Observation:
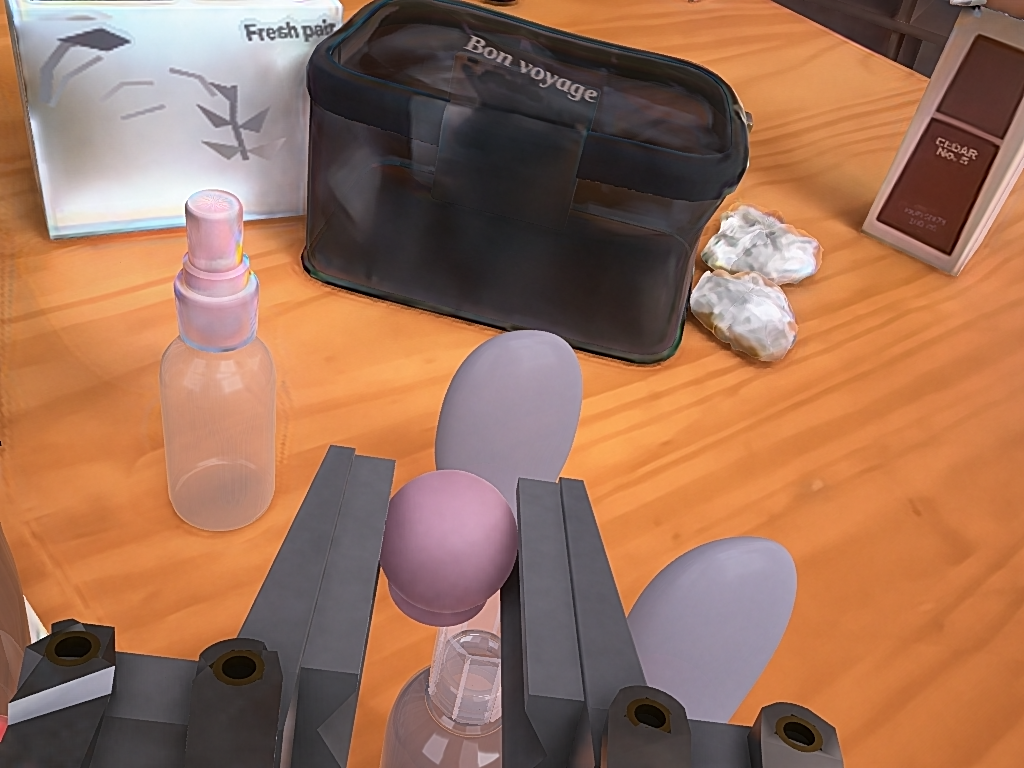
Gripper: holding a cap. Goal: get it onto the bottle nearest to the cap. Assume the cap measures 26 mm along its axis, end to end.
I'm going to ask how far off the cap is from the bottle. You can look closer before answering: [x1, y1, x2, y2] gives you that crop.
[290, 390, 590, 690]
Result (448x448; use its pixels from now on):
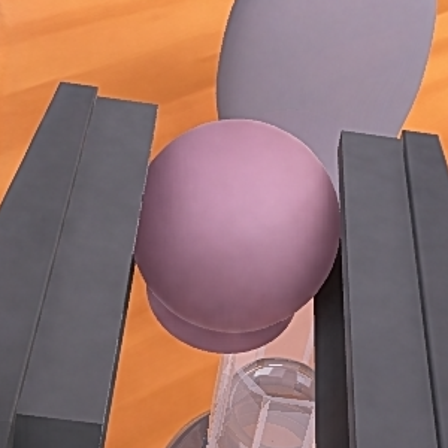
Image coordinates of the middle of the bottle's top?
(294, 348)
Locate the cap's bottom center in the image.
(222, 290)
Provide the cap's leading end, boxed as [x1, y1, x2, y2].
[145, 230, 297, 355]
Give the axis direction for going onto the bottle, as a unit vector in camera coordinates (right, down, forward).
[-0.17, 0.75, 0.64]
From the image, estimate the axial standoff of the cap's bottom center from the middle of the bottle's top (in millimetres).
5
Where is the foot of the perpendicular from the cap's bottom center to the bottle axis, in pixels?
(300, 326)
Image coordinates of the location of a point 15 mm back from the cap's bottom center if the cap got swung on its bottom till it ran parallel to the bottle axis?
(237, 212)
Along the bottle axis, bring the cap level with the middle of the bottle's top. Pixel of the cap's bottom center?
(218, 312)
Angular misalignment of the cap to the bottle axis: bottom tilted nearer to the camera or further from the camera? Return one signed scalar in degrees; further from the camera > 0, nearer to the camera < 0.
1
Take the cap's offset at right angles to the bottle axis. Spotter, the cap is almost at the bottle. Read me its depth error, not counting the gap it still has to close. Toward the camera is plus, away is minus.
-3 mm
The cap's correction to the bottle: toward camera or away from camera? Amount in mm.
Toward camera, 3 mm.
